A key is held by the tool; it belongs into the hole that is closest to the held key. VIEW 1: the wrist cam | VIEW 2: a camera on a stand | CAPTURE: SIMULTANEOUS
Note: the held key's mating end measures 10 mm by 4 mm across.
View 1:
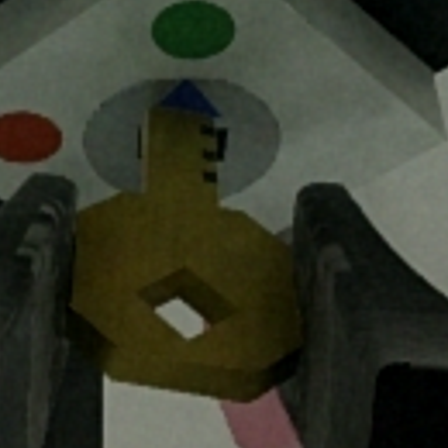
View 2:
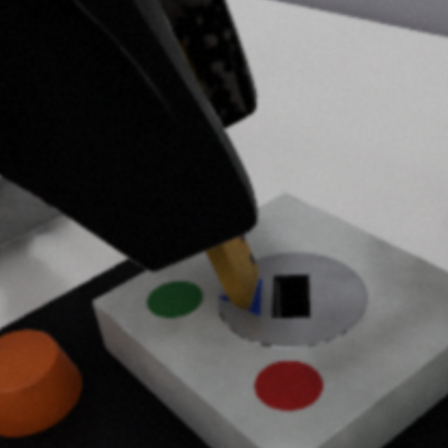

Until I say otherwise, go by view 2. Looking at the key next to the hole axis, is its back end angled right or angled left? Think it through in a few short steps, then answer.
Leading end at (250, 296)
10 mm back along its center line: (232, 259)
If it were straight, that would be at (246, 256)
The difference has a component of 14.0 px left
At about 5.19 px/mm, that's 14.0 / 5.19 = 2.7 mm
Its back end leans asin(2.7 / 10) = 16° that way, so its leading end points right
So: Left
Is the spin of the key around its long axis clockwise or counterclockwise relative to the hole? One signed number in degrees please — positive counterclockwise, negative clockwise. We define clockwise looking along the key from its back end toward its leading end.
-9
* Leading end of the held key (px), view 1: (178, 113)
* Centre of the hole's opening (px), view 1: (182, 144)
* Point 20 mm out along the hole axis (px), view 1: (186, 255)
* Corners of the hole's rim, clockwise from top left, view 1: (142, 130), (223, 131), (220, 157), (141, 156)
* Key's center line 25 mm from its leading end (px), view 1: (180, 219)
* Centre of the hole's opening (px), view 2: (291, 295)
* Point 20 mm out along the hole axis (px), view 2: (286, 212)
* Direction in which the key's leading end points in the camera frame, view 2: [0.41, 0.71, 0.57]
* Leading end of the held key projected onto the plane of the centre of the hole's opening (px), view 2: (250, 300)
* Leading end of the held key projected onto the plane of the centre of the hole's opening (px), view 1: (177, 107)
